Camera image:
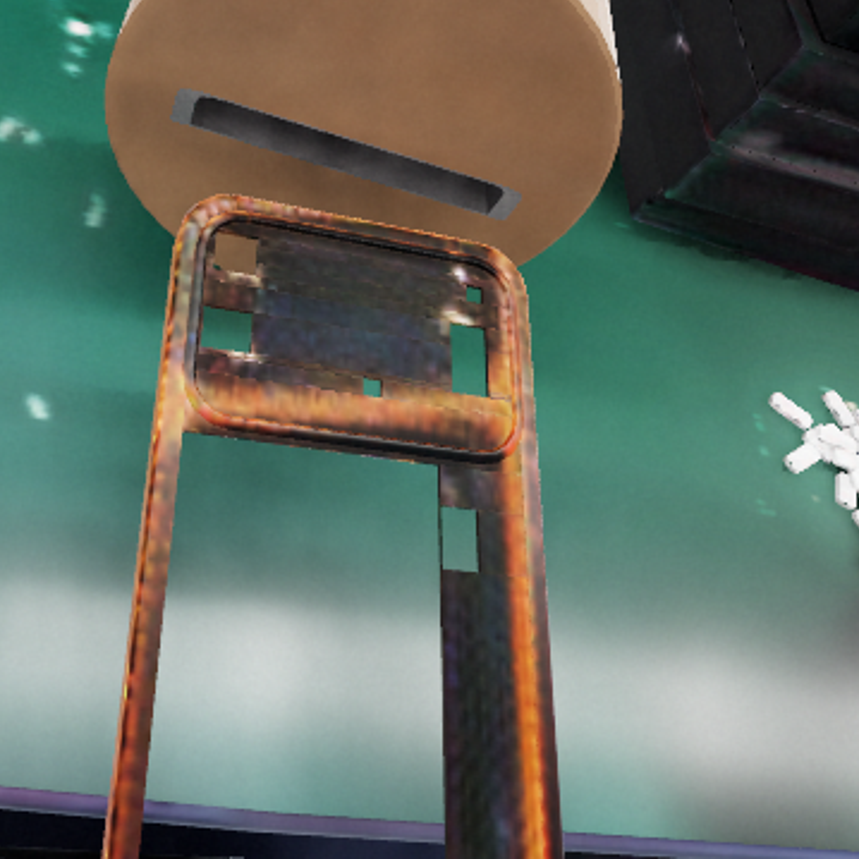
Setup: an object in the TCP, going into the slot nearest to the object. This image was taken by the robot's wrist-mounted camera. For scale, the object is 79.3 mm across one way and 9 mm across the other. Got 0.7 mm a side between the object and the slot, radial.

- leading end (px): (357, 226)
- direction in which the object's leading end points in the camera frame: [0.07, -0.92, 0.37]
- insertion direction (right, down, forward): [0.15, -0.83, 0.54]
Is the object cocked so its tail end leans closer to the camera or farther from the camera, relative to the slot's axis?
farther
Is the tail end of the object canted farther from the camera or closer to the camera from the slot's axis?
farther
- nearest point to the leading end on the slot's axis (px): (339, 246)
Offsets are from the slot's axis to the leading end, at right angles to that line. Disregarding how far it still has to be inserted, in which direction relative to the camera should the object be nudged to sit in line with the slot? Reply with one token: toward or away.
away
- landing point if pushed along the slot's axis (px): (366, 135)
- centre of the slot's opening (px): (349, 156)
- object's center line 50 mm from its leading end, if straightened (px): (337, 425)
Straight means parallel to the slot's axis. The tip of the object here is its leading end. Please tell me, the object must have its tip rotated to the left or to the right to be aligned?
To the right.
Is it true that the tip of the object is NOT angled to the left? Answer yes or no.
no
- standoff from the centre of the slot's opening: 29 mm
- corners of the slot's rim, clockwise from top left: (197, 92), (508, 189), (487, 214), (189, 124)
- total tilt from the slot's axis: 12°
